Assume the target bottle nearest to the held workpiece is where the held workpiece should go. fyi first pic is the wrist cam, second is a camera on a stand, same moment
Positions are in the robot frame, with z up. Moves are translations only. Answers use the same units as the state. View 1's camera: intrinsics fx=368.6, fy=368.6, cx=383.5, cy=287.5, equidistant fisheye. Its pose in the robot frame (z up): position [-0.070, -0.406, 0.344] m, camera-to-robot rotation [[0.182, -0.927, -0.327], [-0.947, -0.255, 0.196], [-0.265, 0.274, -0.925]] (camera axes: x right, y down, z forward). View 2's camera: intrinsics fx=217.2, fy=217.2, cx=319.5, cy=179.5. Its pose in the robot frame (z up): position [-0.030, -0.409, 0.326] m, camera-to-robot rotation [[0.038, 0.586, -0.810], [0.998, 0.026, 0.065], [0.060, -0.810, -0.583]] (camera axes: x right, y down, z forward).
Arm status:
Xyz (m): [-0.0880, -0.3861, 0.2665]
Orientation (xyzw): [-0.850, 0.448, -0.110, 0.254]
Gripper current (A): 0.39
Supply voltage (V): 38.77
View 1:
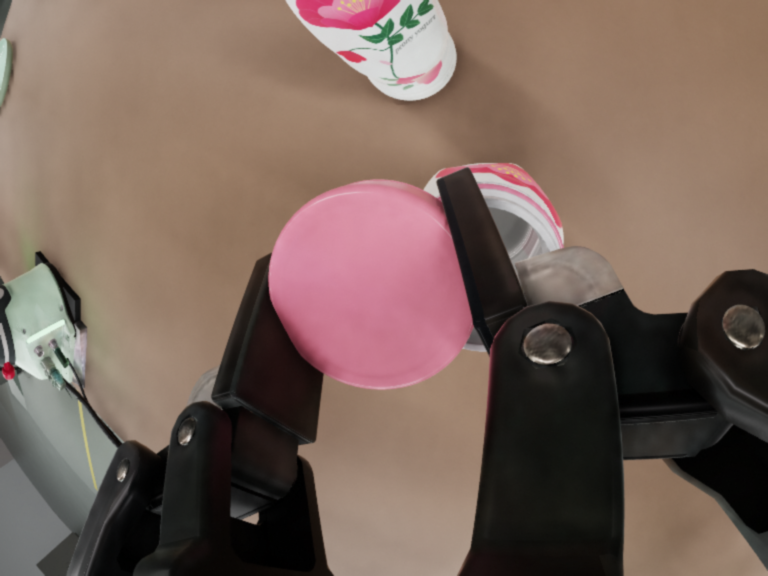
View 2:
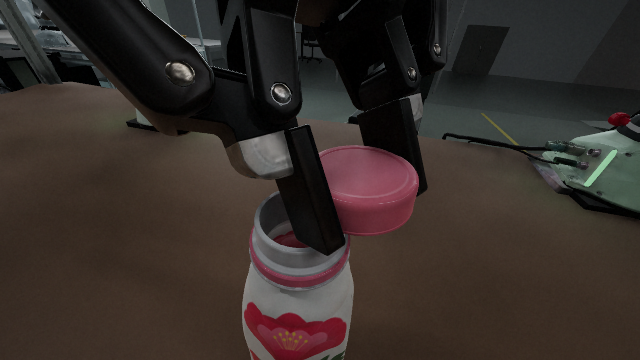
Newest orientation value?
[-0.850, 0.448, -0.110, 0.254]
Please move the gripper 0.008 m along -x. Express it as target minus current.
[-0.0080, 0.0000, 0.0000]
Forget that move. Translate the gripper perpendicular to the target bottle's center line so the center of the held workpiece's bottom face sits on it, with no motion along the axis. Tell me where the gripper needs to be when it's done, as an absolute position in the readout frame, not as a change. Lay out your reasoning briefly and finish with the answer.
Now at [-0.0880, -0.3861, 0.2665]
Move by [0.0036, -0.0209, 0.0000]
x: -0.0880 + 0.0036 = -0.0844
y: -0.3861 - 0.0209 = -0.4070
z: 0.2665 + 0.0000 = 0.2665
So: [-0.0844, -0.4070, 0.2665]
